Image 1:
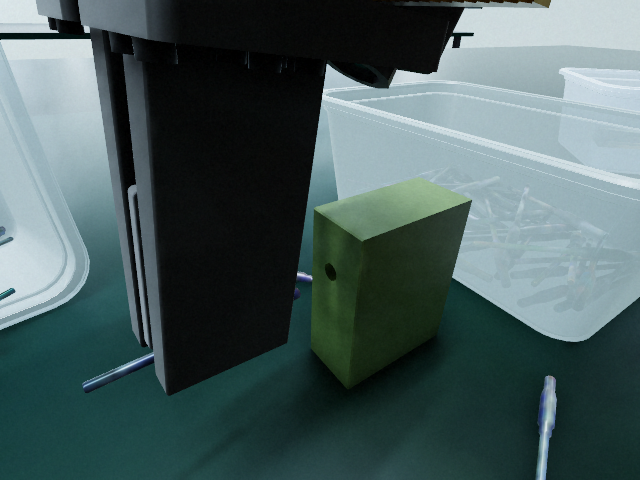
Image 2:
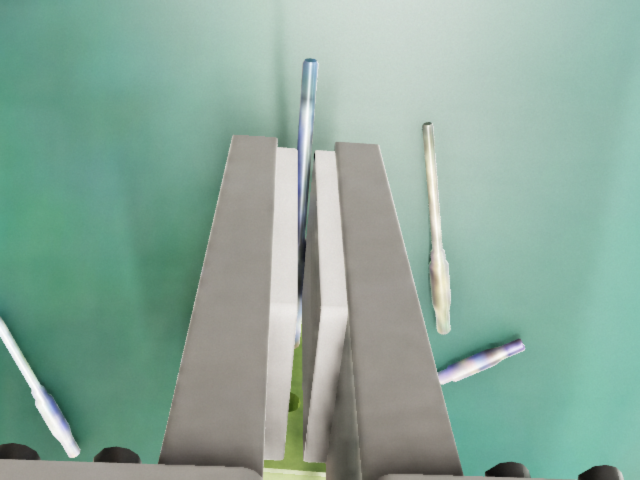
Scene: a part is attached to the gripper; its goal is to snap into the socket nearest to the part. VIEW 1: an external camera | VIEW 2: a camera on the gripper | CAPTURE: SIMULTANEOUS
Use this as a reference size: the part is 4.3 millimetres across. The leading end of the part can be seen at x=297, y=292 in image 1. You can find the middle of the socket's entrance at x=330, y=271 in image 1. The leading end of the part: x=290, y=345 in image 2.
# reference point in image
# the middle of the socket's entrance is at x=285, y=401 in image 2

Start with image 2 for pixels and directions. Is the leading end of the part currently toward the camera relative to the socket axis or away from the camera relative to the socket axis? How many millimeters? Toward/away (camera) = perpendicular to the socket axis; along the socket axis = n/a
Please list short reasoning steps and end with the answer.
Image 2: leading end at x=290, y=345, socket at x=285, y=401
Image 1: leading end at x=297, y=292, socket at x=330, y=271
Let g be the gap along the axis, d the offset away from image 2's camera, and s the offset to the right in image 2
s ≈ -0.8 mm
In image 2 it looks 9.6 mm out along the axis: 0.75 g + 0.66 d = 9.6
In image 1 it looks 1.8 mm across the axis (down is positive): 0.66 d - 0.75 s = 1.8
Solving: g = 11.2 mm, d = 1.8 mm
Final answer: Away, 1.8 mm
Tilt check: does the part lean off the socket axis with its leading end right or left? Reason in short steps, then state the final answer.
Leading end at x=290, y=345
50 mm back along its center line: x=310, y=68
If it were straight, that would be at x=334, y=66
The difference has a component of 23.8 px left
At about 7.08 px/mm, that's 23.8 / 7.08 = 3.4 mm
Its tail end leans asin(3.4 / 50) = 4° that way, so its leading end points right
Final answer: Right
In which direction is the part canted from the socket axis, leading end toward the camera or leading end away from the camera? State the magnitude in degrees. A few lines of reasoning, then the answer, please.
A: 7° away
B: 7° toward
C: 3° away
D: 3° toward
Leading end at x=290, y=345
50 mm back along its center line: x=310, y=68
If it were straight, that would be at x=334, y=66
The difference has a component of 4.4 px toward the camera
At about 2.02 px/mm, that's 4.4 / 2.02 = 2.2 mm
Its tail end leans asin(2.2 / 50) = 3° that way, so its leading end points away from the camera
Final answer: C
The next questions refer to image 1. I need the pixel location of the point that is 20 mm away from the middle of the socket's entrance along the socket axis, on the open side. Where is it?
x=267, y=297
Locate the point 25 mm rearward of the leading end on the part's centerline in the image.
x=211, y=331
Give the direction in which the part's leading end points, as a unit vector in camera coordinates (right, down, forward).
[0.77, -0.28, 0.57]
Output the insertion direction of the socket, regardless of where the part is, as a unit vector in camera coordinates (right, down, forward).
[0.81, -0.28, 0.51]
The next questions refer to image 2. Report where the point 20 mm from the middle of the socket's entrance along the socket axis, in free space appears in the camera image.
x=300, y=310
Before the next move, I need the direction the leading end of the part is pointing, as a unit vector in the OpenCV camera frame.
[-0.08, 0.85, 0.52]
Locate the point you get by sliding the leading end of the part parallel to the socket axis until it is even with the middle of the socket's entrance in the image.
x=282, y=394
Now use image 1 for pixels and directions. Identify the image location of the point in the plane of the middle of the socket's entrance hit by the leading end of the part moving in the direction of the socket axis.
x=331, y=278
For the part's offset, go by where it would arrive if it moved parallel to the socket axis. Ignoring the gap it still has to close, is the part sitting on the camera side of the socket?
No
